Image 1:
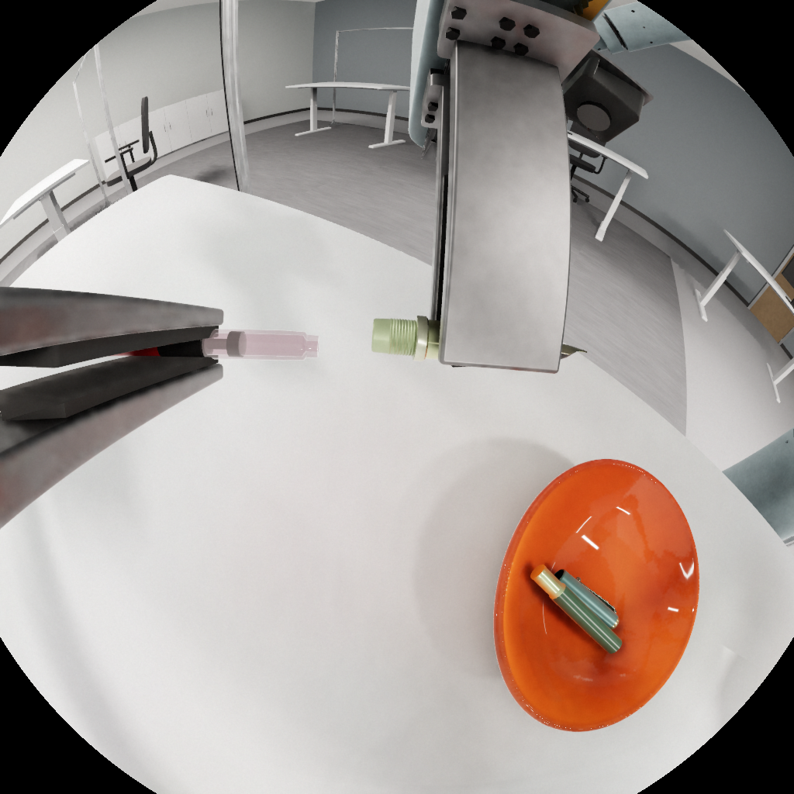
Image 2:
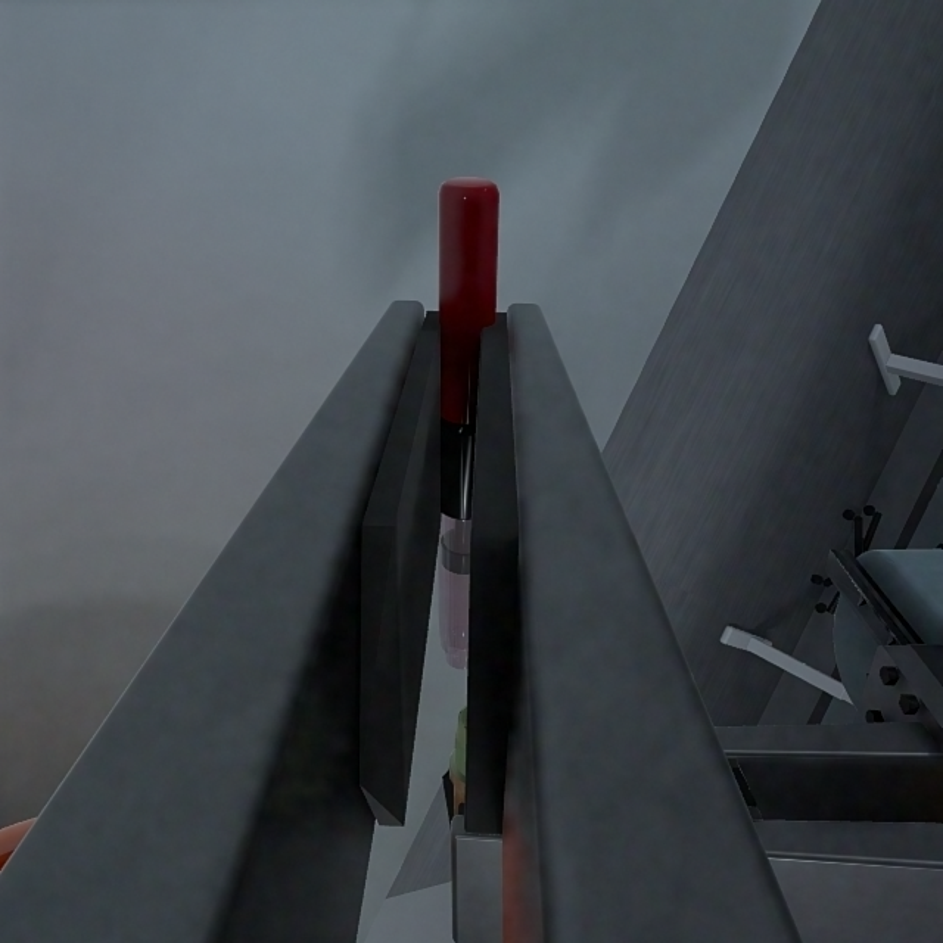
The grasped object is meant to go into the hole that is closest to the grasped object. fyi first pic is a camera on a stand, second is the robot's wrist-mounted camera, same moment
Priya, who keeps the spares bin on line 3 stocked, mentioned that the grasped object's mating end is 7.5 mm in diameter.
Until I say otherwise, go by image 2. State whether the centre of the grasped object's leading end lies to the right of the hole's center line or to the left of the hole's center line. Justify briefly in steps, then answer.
Leading end at (462, 656), hole at (483, 717)
Gap along the axis ≈ 13.2 mm
Pushed straight in, it lands at (461, 718)
Its miss has a component of 21.2 px to the left
Scale that way ≈ 6.03 px/mm
Offset = 21.2 / 6.03 = 3.5 mm
Answer: Left
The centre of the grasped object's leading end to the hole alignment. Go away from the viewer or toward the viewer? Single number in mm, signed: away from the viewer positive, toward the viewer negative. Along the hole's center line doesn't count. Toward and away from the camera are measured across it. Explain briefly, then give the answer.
Image 2: leading end at (462, 656), hole at (483, 717)
Image 1: leading end at (318, 346), hole at (372, 335)
Let g be the gap along the axis, d the offset away from image 2's camera, and s the offset to the right in image 2
s ≈ -3.5 mm
In image 2 it looks 9.0 mm out along the axis: 0.71 g + 0.71 d + 0.01 s = 9.0
In image 1 it looks 13.2 mm out along the axis: 1.0 g - 0.03 d = 13.2
Solving: g = 13.2 mm, d = -0.5 mm
Answer: 0.5
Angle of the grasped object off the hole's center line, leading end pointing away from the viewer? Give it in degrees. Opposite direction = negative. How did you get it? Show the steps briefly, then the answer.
If it were straight, the grasped object would be seen about 49° from end-on
It's seen about 43° from end-on
Its back end leans 49 - 43 = 6° toward the viewer, so its leading end points away from the viewer
Answer: 6
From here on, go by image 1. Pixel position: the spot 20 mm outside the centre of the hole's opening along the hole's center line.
(293, 331)
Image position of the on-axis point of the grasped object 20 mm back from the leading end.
(241, 344)
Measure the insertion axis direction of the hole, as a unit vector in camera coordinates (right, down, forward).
[1.00, 0.06, 0.06]
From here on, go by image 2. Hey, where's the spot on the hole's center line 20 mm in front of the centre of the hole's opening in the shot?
(485, 620)
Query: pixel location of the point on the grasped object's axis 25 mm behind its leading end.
(464, 529)
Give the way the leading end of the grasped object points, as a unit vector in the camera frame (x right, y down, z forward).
[-0.02, 0.84, 0.54]
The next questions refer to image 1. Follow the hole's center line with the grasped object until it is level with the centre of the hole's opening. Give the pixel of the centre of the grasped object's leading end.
(371, 349)
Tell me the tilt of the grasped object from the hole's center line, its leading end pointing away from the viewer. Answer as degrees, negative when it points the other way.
6
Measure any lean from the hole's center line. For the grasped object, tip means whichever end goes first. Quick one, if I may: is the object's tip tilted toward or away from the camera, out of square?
Away
